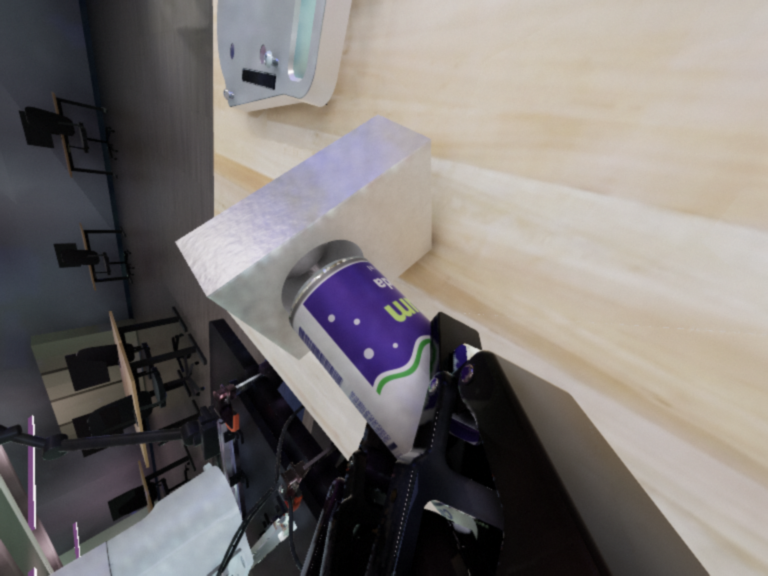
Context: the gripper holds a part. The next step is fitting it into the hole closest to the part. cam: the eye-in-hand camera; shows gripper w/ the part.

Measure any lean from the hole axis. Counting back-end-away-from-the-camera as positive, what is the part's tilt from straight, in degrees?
11 degrees

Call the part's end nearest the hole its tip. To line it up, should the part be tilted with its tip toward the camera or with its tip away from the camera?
Tilt it 11° with its tip away from the camera.

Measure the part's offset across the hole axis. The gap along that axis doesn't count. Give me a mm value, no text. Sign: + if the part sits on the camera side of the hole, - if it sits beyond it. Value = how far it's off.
4

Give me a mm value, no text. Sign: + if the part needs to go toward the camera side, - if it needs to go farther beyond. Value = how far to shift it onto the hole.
-4

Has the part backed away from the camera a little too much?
No

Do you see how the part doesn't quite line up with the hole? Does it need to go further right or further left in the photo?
It needs to go further right.

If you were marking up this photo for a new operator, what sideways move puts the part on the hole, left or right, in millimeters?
Right, 2 mm

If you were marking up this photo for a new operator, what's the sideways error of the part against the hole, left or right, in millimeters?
Left, 2 mm
